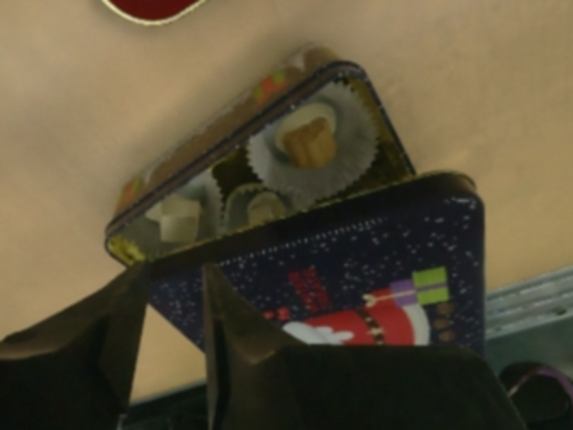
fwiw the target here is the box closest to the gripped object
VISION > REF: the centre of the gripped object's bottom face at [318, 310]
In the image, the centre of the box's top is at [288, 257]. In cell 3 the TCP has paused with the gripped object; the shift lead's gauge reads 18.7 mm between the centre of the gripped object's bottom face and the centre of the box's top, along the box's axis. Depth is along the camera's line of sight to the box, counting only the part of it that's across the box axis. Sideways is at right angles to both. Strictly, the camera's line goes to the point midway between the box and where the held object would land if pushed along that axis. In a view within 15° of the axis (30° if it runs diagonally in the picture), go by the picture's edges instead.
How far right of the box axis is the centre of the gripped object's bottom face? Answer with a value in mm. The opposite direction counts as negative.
8.5
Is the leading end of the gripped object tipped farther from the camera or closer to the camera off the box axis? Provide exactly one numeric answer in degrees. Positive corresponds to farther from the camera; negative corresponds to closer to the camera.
-3
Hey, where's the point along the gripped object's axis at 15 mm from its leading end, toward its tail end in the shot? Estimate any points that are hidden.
[322, 332]
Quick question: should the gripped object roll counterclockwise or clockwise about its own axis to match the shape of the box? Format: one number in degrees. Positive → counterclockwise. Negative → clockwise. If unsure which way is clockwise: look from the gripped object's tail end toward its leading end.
11
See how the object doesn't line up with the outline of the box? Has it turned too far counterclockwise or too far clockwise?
clockwise
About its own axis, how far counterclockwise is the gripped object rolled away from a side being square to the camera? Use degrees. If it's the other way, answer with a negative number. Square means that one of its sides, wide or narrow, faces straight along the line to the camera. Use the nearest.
10
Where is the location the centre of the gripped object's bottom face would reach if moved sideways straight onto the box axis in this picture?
[294, 280]
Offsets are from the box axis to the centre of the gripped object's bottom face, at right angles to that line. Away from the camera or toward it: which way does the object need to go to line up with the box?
toward
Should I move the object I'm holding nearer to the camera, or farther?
I should move it nearer.
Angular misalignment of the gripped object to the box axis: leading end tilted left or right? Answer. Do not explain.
Right
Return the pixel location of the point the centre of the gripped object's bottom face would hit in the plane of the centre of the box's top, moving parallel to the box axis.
[311, 287]
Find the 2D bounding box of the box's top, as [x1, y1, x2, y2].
[92, 53, 464, 358]
